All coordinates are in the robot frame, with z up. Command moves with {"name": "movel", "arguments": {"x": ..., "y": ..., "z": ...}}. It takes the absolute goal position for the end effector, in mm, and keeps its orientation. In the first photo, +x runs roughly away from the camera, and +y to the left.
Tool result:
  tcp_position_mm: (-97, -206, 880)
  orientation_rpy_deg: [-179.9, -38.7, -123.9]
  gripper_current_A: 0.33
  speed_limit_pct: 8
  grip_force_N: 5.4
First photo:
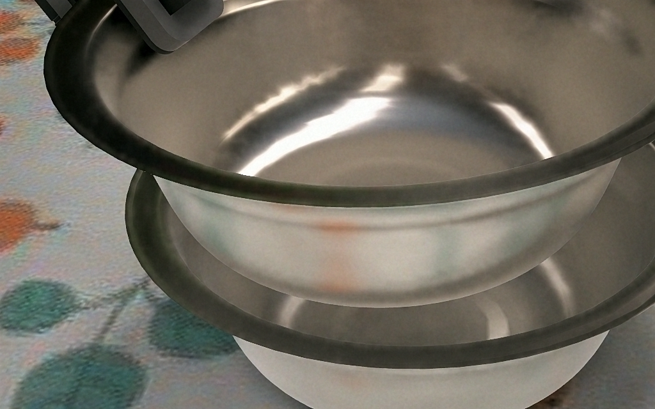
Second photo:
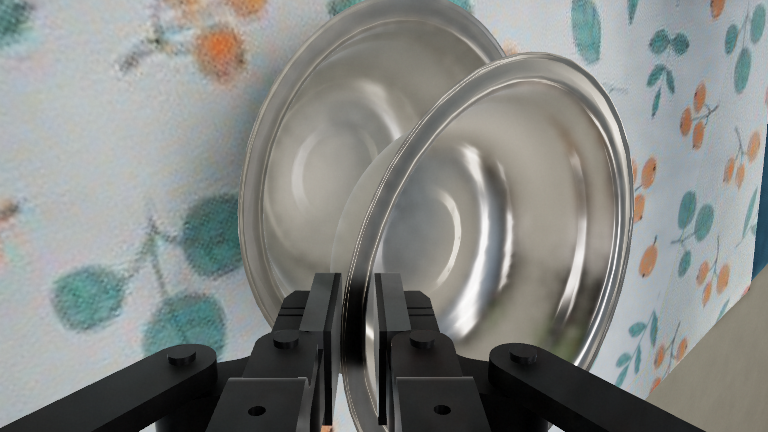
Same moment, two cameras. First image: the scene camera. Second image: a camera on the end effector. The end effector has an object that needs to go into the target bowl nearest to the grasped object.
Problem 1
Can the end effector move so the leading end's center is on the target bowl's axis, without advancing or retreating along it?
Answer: {"name": "movel", "arguments": {"x": -82, "y": -216, "z": 880}}
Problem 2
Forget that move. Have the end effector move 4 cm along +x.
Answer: {"name": "movel", "arguments": {"x": -57, "y": -206, "z": 880}}
